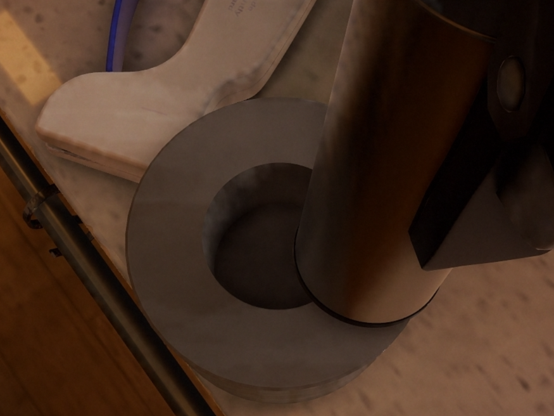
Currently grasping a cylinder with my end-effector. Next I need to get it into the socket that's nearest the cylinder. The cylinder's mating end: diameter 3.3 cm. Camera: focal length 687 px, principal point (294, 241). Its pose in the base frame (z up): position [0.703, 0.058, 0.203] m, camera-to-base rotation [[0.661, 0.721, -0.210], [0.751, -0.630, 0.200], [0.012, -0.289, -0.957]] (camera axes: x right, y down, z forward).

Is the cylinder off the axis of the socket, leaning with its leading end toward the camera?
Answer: Yes
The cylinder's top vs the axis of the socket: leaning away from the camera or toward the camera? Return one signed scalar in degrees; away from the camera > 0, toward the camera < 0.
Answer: 12
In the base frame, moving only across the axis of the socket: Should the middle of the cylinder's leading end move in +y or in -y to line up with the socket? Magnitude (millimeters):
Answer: -y, 8.5 mm
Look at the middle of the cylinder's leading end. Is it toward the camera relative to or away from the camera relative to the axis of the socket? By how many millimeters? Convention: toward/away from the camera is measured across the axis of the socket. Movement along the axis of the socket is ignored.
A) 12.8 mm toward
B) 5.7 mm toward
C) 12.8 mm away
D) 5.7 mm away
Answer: B
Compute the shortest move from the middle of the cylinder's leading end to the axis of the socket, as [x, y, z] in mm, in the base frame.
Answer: [-19.8, -8.5, 0.0]
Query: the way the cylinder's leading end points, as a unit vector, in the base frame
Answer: [0.08, -0.20, -0.98]
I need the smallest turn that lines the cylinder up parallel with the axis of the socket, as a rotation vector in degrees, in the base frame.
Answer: [11, 5, 0]
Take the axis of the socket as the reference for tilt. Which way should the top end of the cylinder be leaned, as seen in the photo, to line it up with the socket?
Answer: Left
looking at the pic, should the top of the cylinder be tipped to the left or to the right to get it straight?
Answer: left
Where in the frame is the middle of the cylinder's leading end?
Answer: (367, 256)
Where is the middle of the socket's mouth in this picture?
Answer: (279, 233)
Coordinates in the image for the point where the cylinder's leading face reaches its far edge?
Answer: (375, 192)
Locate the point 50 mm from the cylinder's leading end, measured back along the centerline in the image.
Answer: (434, 110)
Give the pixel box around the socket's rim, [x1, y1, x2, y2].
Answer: [202, 162, 355, 309]
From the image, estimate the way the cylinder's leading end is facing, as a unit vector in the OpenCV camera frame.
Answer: [-0.11, 0.46, 0.88]
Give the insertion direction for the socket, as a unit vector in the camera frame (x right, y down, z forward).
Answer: [-0.01, 0.29, 0.96]
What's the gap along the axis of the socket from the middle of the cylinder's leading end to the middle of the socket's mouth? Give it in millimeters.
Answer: 13.2 mm
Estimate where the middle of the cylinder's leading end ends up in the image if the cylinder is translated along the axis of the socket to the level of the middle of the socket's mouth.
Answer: (361, 271)
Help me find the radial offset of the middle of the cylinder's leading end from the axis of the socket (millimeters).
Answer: 21.5 mm
